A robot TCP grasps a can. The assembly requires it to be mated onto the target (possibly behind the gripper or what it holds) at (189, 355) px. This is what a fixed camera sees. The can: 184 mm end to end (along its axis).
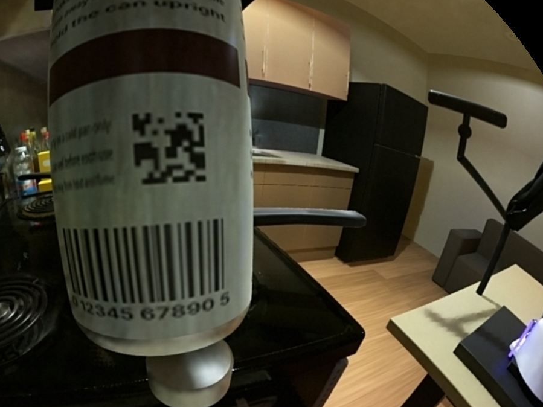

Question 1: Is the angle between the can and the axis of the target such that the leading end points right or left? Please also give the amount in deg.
3° right
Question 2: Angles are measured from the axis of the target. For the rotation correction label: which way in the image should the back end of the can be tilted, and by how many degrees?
Right, 3°
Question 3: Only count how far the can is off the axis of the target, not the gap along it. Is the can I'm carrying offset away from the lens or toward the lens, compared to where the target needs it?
It's offset away from the lens.
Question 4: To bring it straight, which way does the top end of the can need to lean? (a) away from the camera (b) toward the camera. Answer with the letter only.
b
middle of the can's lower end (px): (162, 310)
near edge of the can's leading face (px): (158, 358)
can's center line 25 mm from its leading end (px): (155, 228)
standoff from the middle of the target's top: 8.0 mm
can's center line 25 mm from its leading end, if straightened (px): (158, 234)
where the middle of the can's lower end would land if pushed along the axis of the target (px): (163, 329)
